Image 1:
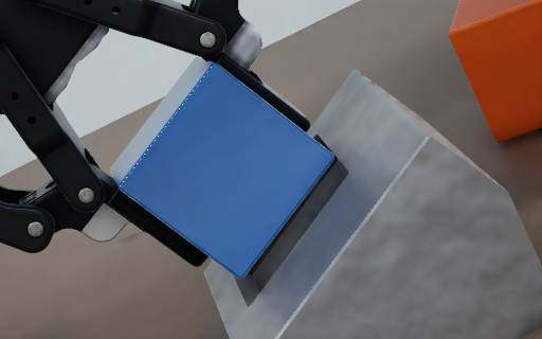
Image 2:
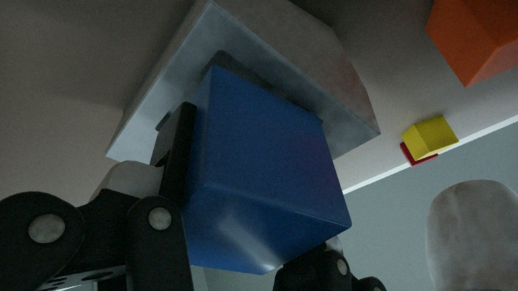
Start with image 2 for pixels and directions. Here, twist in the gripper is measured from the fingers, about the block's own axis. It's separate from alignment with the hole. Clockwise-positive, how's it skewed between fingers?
-6.0°

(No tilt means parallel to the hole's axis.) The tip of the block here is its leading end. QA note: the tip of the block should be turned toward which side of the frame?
Right

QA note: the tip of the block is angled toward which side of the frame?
Left

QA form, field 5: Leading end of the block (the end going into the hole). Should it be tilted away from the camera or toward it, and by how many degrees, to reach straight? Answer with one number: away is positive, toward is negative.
-3.4°

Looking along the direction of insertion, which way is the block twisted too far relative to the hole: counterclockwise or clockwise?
counterclockwise

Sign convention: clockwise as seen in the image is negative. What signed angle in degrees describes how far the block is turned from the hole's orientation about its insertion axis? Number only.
6.4

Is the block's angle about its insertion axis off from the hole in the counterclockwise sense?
Yes.

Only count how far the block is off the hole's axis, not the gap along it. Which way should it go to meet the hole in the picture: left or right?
Left
